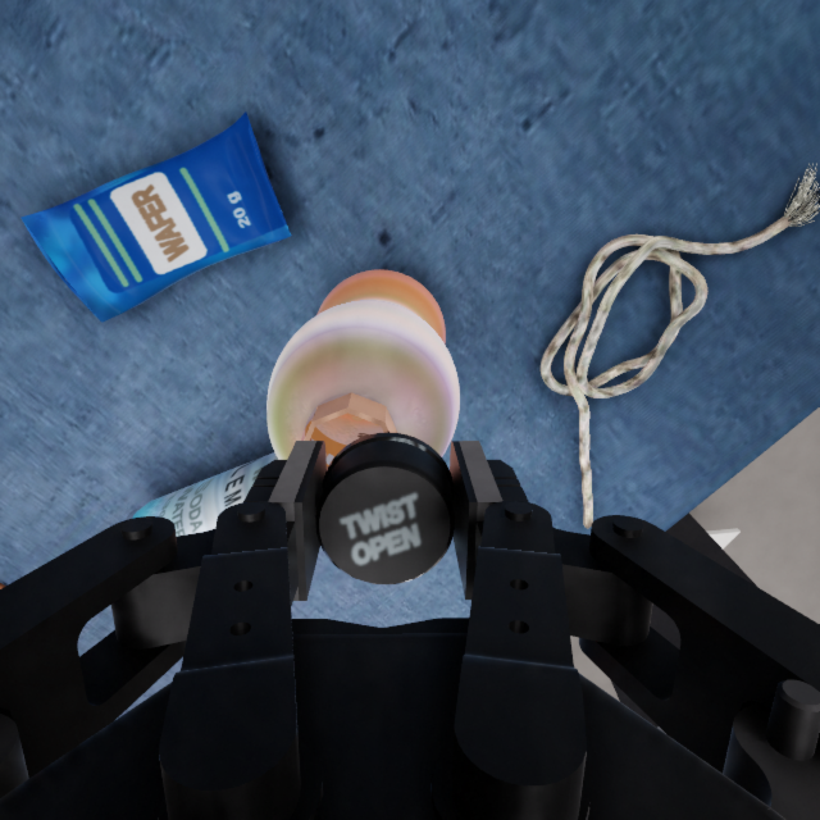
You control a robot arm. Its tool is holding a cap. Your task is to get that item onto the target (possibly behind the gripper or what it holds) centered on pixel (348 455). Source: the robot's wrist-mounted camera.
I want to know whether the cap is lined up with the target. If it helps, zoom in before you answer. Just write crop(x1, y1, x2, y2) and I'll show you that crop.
crop(230, 320, 540, 630)
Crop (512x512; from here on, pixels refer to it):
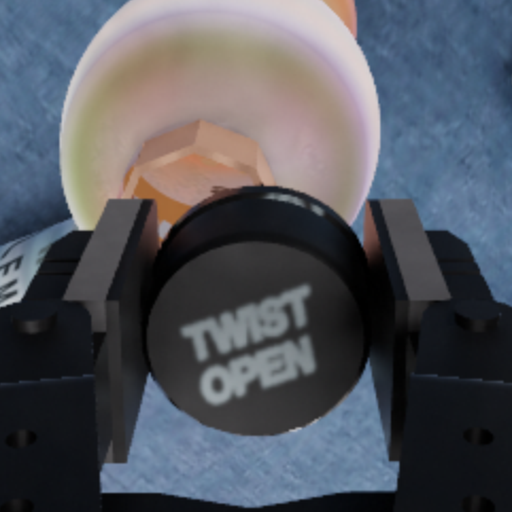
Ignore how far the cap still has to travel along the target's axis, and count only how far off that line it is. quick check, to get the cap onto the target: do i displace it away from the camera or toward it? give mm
toward the camera, 2.3 mm
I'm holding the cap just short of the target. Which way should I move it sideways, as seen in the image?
Left.
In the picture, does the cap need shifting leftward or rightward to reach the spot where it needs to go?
It needs shifting leftward.
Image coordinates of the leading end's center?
[261, 288]
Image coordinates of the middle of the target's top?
[196, 223]
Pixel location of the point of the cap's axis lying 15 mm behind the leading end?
[259, 335]
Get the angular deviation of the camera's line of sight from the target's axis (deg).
23 degrees
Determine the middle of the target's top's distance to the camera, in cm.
16.9 cm
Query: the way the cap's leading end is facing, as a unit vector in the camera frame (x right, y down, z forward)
[-0.02, -0.30, 0.95]
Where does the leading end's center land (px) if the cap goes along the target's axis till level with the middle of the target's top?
[263, 244]
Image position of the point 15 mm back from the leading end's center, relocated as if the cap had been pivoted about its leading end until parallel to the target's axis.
[259, 337]
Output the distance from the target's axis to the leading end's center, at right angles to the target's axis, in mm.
11.5 mm
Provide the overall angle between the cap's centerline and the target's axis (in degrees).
1 degree
